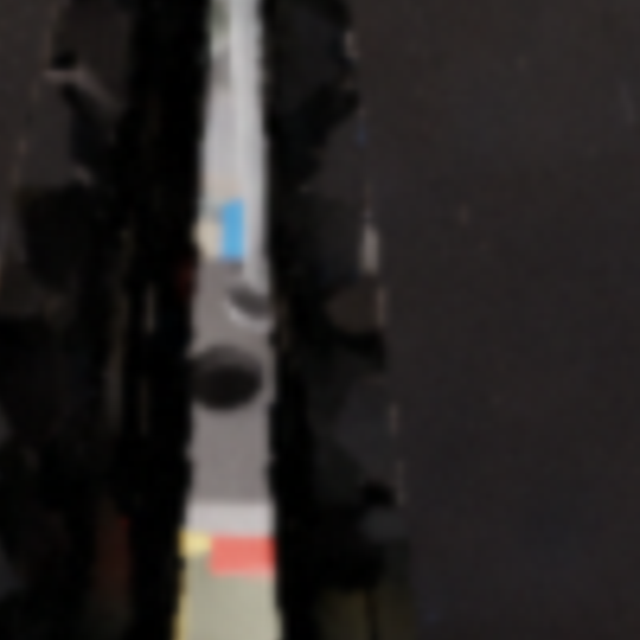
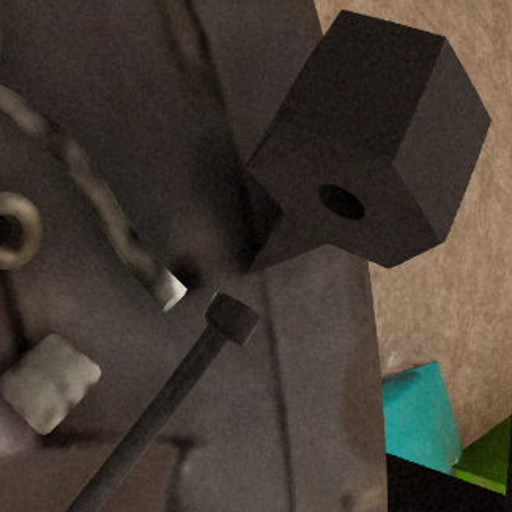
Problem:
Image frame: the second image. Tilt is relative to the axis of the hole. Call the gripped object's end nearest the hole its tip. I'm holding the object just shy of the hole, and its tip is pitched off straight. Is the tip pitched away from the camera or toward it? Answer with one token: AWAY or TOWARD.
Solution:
TOWARD
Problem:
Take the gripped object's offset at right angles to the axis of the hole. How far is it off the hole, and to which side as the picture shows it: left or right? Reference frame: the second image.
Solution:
5.9 mm to the left
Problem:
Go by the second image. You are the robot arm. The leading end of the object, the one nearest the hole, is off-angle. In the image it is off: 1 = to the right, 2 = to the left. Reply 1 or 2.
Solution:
1
